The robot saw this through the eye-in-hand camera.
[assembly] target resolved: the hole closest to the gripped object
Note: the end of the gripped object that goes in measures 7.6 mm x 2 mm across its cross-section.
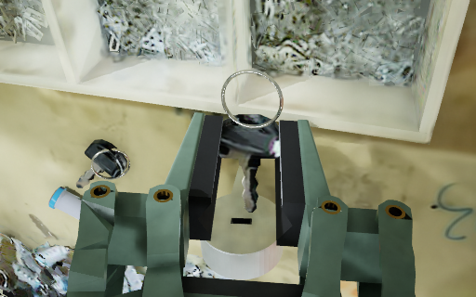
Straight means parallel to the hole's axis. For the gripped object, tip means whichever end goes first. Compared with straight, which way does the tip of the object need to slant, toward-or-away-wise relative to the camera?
Toward the camera

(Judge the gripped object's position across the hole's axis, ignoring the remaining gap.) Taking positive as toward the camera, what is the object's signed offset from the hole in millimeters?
+2 mm

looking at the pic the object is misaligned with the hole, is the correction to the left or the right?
to the left

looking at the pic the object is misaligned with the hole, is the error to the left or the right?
to the right

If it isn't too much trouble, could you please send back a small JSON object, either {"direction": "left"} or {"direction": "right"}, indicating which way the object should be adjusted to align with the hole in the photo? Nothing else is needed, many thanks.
{"direction": "left"}
